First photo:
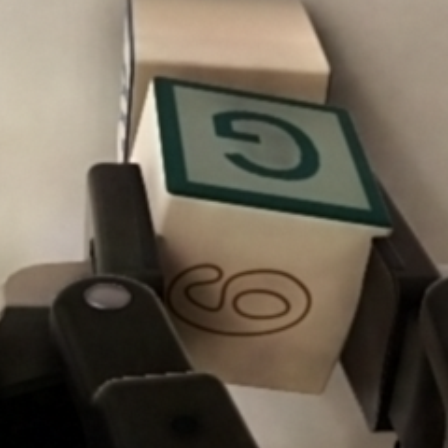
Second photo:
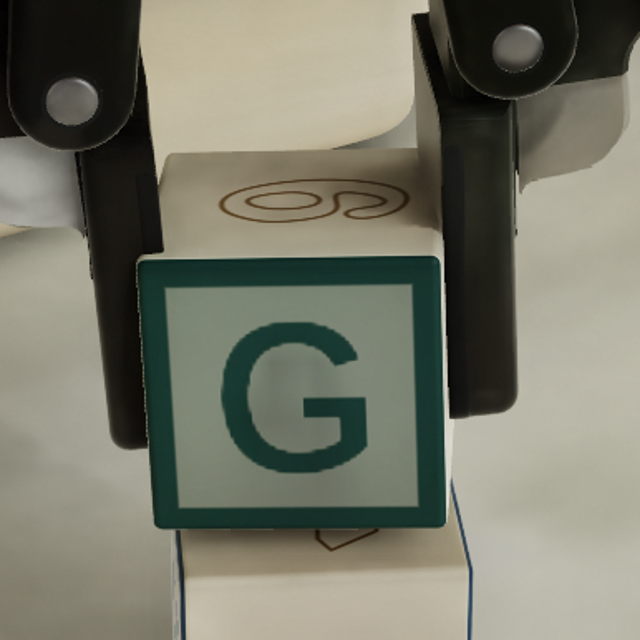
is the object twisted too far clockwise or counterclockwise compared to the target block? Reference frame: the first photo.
clockwise
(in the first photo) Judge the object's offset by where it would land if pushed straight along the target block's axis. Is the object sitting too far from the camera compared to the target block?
Yes
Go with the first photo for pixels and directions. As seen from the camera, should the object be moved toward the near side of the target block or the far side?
near
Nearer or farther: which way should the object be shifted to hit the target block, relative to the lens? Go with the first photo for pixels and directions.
Nearer
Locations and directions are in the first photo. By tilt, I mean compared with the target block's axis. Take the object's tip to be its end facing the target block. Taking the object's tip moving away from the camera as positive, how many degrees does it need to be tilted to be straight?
4.4°
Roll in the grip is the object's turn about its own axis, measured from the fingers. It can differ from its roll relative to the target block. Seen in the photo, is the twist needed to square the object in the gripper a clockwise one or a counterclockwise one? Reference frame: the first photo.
It's a counterclockwise twist.
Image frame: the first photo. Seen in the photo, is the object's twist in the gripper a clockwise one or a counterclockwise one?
It's a clockwise twist.
